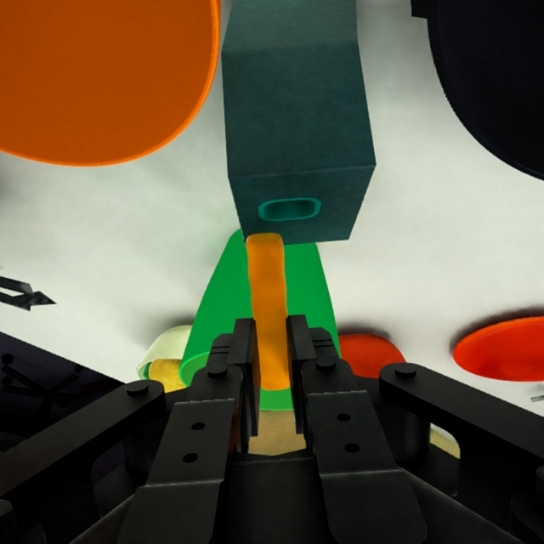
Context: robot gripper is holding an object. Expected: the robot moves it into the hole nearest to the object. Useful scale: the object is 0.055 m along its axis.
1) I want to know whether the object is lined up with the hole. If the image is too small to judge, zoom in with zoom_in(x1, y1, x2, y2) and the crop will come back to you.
zoom_in(130, 140, 340, 350)
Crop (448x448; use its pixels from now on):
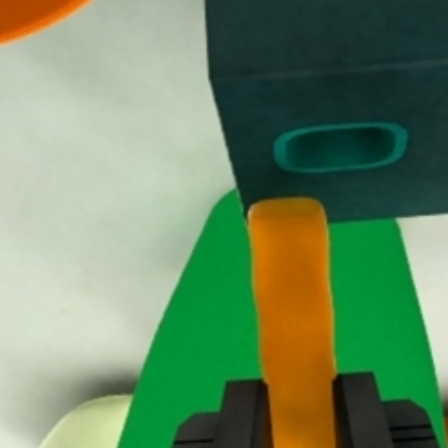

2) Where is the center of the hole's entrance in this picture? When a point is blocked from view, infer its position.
(340, 148)

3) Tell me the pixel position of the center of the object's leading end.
(285, 205)

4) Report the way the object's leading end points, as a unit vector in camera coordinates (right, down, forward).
[-0.07, -0.91, -0.40]

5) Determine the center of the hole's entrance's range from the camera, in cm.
14.5 cm

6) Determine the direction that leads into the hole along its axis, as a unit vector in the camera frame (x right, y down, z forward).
[-0.07, -0.96, 0.28]

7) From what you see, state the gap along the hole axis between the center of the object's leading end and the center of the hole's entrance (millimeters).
6

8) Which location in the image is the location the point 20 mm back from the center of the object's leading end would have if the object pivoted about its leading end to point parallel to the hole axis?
(295, 342)

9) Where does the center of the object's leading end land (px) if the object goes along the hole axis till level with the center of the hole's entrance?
(282, 164)

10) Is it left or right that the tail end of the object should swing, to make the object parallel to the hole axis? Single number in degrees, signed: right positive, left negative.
1

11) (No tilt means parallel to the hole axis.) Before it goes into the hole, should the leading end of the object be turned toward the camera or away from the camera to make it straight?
away

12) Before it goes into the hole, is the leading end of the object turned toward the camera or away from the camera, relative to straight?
toward

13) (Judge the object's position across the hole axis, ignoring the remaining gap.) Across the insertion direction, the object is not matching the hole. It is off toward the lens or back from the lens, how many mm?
Back from the lens, 4 mm.

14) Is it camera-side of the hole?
No.
